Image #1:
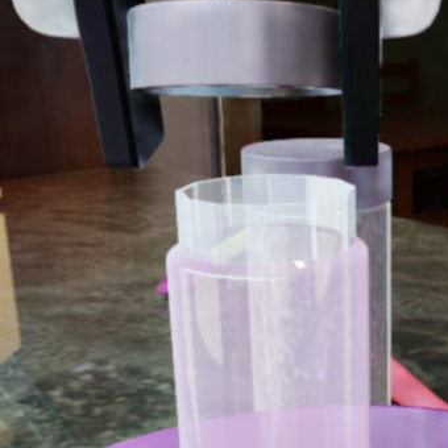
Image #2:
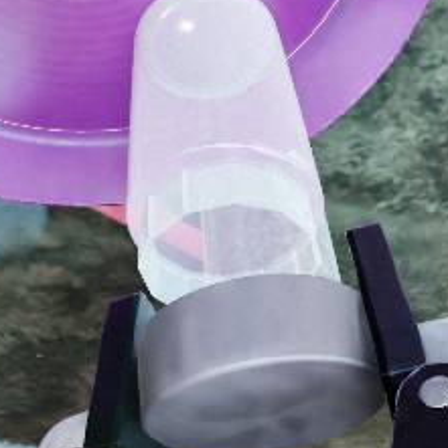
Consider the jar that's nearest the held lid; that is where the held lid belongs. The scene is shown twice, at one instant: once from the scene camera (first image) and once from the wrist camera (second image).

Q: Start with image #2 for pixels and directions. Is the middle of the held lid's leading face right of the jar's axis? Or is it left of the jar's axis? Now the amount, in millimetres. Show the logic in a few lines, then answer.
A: Leading end at (256, 339), jar at (231, 265)
Gap along the axis ≈ 20.0 mm
Pushed straight on, it lands at (246, 256)
Its miss has a component of 15.8 px right
Scale that way ≈ 5.03 px/mm
Offset = 15.8 / 5.03 = 3.1 mm
Answer: right, 3.1 mm
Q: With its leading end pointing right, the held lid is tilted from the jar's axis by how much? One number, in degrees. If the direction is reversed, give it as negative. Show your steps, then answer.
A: Leading end at (256, 339)
10 mm back along its center line: (263, 390)
If it were straight, that would be at (261, 387)
The difference has a component of 2.2 px right
At about 5.81 px/mm, that's 2.2 / 5.81 = 0.4 mm
Its tail end leans asin(0.4 / 10) = 2° that way, so its leading end points left
Answer: -2
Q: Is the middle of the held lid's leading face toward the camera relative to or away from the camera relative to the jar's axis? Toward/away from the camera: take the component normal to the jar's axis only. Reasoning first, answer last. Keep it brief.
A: Image #2: leading end at (256, 339), jar at (231, 265)
Image #1: leading end at (243, 92), jar at (267, 188)
Let g be the gap along the axis, d the offset away from image #2's camera, and s the offset to the right in image #2
s ≈ 3.1 mm
In image #2 it looks 13.7 mm out along the axis: 0.76 g + 0.65 d - 0.01 s = 13.7
In image #1 it looks 19.6 mm out along the axis: 0.98 g + 0.17 d + 0.07 s = 19.6
Solving: g = 20.2 mm, d = -2.5 mm
Answer: toward
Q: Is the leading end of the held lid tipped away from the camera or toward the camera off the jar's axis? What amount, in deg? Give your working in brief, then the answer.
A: Leading end at (256, 339)
10 mm back along its center line: (263, 390)
If it were straight, that would be at (261, 387)
The difference has a component of 3.1 px away from the camera
At about 2.85 px/mm, that's 3.1 / 2.85 = 1.1 mm
Its tail end leans asin(1.1 / 10) = 6° that way, so its leading end points toward the camera
Answer: toward, 6°
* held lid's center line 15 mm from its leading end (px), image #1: (241, 15)
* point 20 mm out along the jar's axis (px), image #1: (263, 92)
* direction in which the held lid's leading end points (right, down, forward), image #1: [0.00, 0.99, 0.13]
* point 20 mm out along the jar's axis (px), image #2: (239, 348)
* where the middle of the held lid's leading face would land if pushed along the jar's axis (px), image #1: (248, 189)
